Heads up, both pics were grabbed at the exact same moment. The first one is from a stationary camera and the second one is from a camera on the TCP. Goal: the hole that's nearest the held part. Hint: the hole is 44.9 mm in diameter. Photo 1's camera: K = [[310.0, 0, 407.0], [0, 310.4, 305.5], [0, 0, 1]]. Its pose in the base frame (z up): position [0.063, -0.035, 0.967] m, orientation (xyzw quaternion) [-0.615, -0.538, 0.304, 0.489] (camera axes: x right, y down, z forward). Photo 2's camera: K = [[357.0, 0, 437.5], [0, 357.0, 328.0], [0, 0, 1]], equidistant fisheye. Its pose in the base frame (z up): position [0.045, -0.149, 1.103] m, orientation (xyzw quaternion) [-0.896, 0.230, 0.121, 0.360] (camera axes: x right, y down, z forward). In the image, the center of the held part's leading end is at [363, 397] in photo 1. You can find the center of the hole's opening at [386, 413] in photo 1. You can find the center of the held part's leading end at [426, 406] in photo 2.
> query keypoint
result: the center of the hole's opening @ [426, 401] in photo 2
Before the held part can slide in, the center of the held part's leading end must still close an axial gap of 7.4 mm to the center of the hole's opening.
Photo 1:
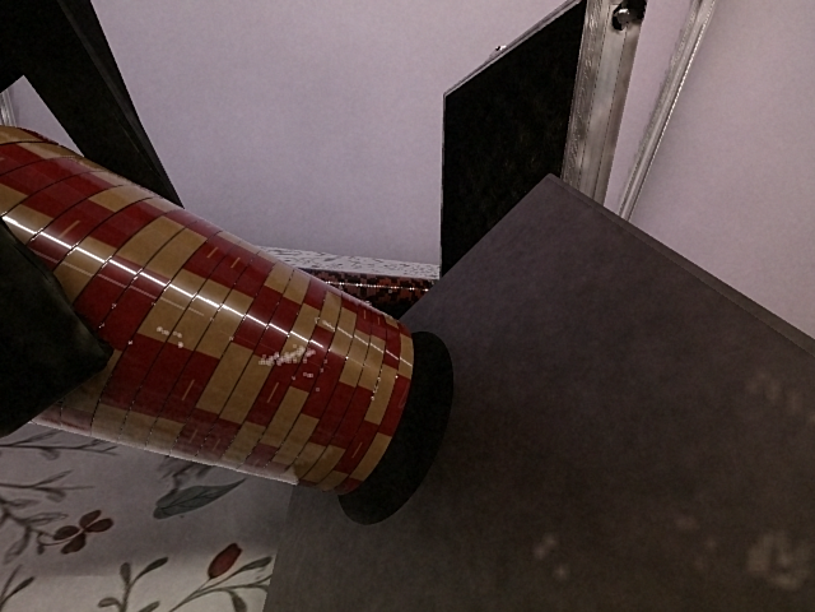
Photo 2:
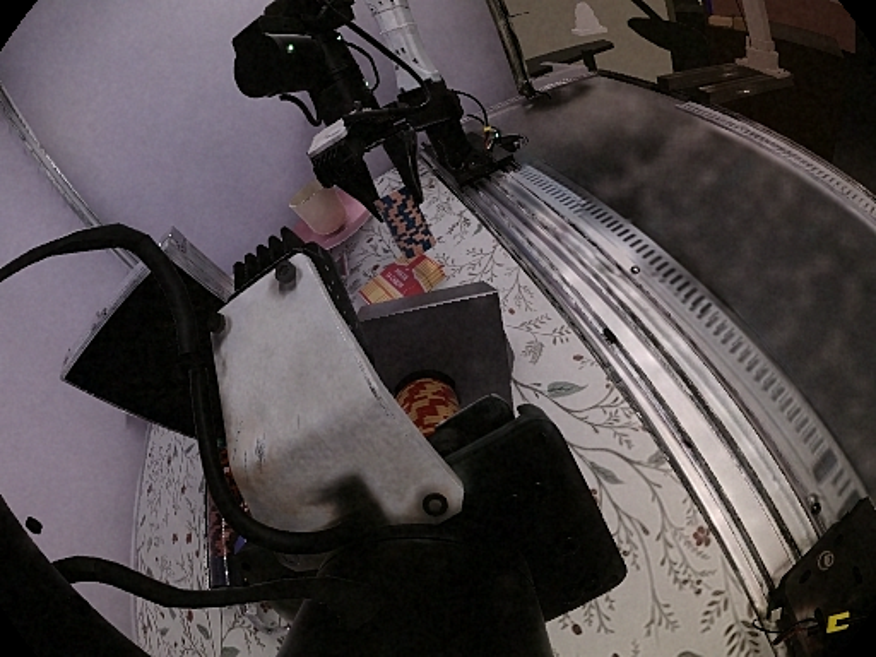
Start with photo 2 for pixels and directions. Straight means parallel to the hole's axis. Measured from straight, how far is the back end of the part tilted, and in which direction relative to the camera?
4°, away from the camera
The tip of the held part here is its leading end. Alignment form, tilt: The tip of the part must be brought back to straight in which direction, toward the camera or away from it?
The tip must be brought back 4° away from the camera.
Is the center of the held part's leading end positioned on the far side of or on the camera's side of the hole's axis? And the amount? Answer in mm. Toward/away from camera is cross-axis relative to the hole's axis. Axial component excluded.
Camera's side, 0.6 mm
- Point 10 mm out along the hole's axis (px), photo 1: [352, 397]
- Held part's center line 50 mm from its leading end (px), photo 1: [112, 302]
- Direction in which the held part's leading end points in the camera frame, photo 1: [0.81, 0.44, 0.39]
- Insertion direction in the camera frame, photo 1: [0.77, 0.50, 0.40]
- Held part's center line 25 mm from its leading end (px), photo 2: [430, 429]
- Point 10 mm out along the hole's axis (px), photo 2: [427, 409]
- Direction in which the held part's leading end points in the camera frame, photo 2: [-0.13, -0.33, 0.93]
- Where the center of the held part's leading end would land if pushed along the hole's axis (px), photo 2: [425, 400]
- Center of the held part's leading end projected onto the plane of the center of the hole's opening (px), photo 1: [388, 409]
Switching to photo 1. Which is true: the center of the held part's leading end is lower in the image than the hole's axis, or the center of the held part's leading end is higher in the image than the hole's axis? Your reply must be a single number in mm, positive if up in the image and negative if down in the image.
1.0
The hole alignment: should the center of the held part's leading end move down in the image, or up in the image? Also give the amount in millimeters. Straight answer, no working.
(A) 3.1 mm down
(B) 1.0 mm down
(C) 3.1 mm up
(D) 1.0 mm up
B
